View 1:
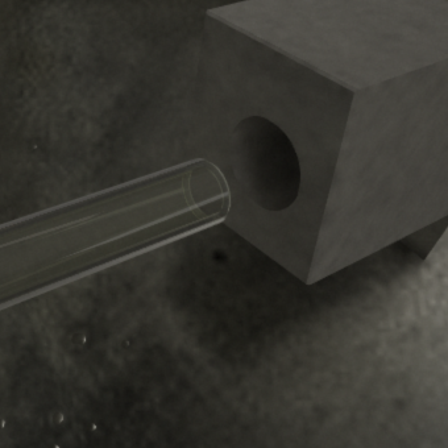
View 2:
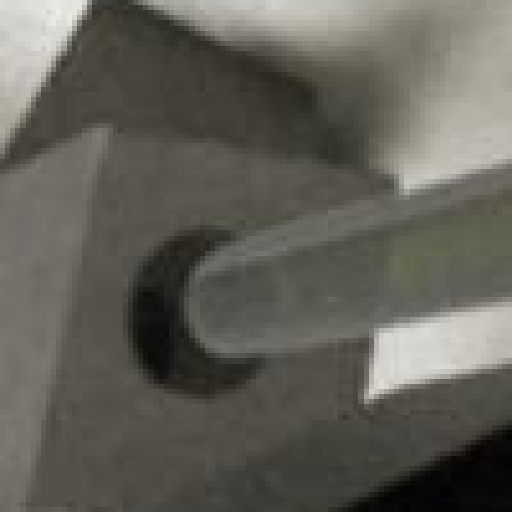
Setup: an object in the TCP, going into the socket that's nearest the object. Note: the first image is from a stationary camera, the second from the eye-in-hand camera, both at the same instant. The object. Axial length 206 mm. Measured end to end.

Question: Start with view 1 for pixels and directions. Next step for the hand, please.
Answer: It's lined up and straight, so guide it straight in.
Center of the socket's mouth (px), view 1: (263, 163)
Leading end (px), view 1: (208, 190)
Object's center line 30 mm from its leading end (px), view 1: (42, 251)
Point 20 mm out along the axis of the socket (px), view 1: (169, 200)
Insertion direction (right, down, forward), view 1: [0.80, -0.28, 0.53]
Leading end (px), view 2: (237, 300)
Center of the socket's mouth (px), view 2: (205, 312)
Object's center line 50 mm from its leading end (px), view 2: (453, 246)
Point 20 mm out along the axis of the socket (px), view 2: (279, 289)
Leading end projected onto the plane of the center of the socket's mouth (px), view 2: (187, 316)
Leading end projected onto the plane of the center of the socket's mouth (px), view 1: (271, 165)
